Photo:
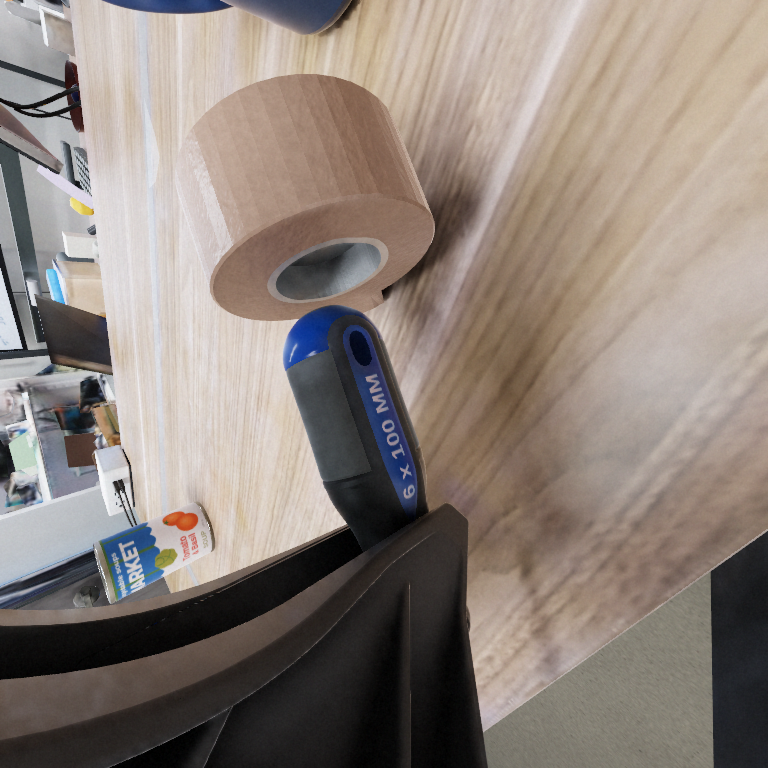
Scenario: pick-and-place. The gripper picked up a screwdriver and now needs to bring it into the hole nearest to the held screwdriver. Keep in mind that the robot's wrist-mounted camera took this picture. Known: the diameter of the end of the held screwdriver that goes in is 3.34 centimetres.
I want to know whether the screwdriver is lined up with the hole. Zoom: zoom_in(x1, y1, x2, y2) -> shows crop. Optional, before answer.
zoom_in(80, 120, 530, 570)
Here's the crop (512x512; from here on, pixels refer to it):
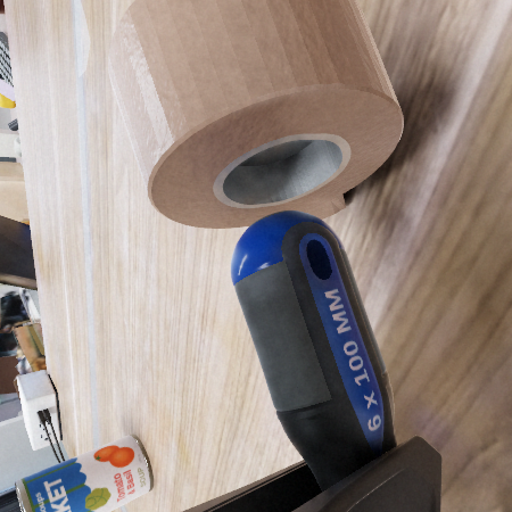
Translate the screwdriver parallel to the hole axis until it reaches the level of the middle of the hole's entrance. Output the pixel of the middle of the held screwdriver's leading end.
[264, 192]
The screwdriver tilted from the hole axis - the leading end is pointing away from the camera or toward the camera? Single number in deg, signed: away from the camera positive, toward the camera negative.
-2
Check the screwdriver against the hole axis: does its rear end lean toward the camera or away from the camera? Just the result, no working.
away
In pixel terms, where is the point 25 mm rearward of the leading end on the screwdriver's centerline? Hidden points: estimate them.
[301, 298]
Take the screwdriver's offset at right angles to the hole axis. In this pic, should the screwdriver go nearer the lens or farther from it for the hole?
Nearer
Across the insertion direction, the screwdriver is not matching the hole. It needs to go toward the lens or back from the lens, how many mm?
Toward the lens, 6.3 mm.
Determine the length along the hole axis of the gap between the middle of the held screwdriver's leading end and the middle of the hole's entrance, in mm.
8.5
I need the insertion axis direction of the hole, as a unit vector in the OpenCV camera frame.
[-0.34, -0.94, 0.08]
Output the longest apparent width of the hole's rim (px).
125
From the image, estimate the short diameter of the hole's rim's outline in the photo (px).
54
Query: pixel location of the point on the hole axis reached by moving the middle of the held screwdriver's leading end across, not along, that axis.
[294, 203]
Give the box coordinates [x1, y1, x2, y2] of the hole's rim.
[223, 139, 342, 204]
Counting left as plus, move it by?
-7.1 mm
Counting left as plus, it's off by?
7.1 mm
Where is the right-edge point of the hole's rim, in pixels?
[343, 156]
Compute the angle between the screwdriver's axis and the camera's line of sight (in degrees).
73
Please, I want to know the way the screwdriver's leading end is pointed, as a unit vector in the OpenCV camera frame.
[-0.33, -0.94, 0.05]
